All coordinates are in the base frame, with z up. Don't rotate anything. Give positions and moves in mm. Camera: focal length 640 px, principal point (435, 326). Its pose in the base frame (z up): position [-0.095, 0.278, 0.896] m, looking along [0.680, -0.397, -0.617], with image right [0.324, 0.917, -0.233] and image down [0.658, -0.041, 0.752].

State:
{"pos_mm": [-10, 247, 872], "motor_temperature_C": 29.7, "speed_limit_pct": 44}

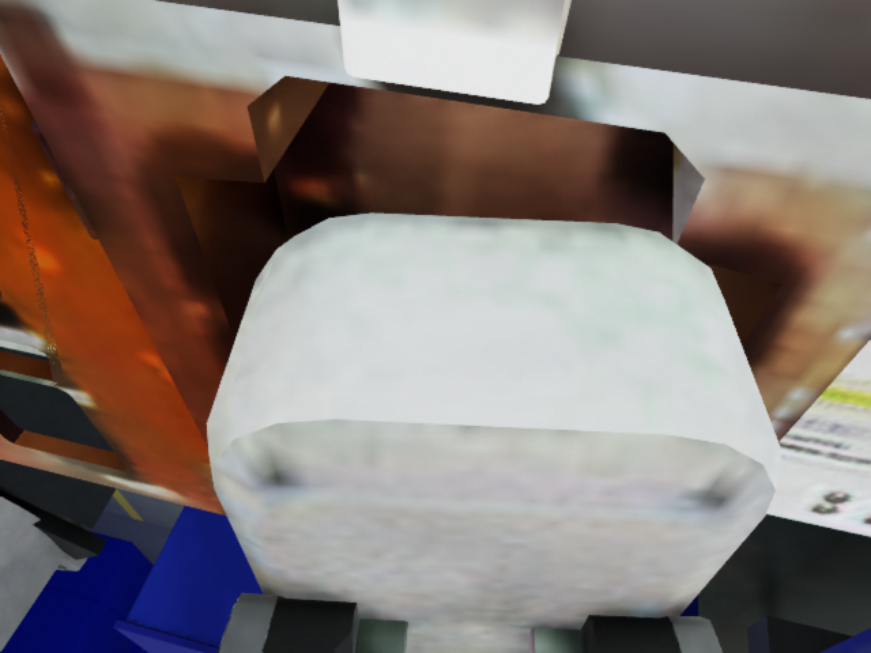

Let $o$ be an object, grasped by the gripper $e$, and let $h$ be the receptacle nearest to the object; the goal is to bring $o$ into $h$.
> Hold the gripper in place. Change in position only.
[0, 0, 0]
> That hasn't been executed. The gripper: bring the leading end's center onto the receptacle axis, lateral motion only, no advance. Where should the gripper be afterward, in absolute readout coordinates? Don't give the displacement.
[-12, 241, 872]
